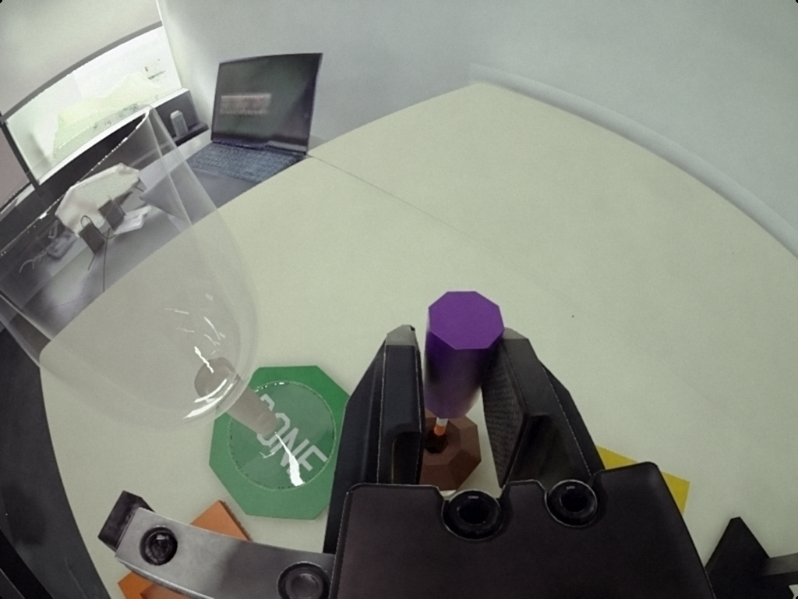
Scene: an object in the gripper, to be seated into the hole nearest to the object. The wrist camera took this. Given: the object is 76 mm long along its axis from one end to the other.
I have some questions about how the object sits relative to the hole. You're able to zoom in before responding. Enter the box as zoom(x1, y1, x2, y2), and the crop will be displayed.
zoom(390, 380, 490, 480)
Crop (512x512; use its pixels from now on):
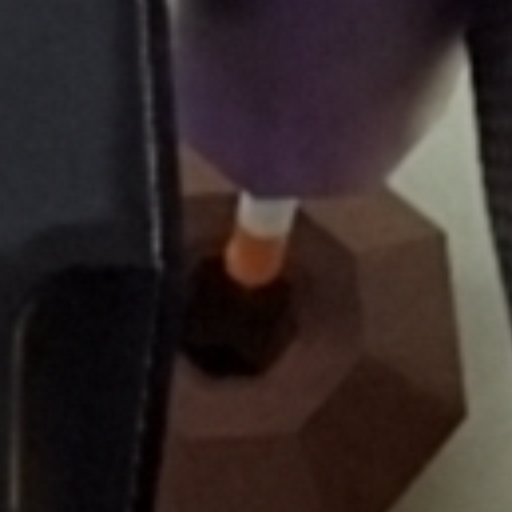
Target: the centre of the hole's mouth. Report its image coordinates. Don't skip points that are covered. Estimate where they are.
[234, 311]
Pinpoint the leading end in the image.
[251, 267]
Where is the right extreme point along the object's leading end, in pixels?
[277, 266]
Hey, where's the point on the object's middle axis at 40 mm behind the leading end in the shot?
[308, 45]
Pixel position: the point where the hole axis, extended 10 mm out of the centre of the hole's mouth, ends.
[243, 283]
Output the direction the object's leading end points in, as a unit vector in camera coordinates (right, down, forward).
[0.01, 0.68, 0.74]
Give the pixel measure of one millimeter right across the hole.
11.6
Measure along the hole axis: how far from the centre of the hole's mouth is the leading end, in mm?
Hard to tell from nearly end-on: roughly 2 to 18 mm. A look from the side would help.
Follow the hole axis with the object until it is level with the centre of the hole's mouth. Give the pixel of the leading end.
[245, 288]
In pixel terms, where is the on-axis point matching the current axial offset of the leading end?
[241, 291]
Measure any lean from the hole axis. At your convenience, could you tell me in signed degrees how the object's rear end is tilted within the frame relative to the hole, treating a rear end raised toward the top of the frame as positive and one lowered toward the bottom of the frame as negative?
+5°
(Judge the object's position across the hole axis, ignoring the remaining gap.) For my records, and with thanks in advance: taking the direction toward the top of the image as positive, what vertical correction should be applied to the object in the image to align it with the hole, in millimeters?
-2.1 mm
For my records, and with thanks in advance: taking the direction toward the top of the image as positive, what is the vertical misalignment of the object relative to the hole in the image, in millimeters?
+2.1 mm
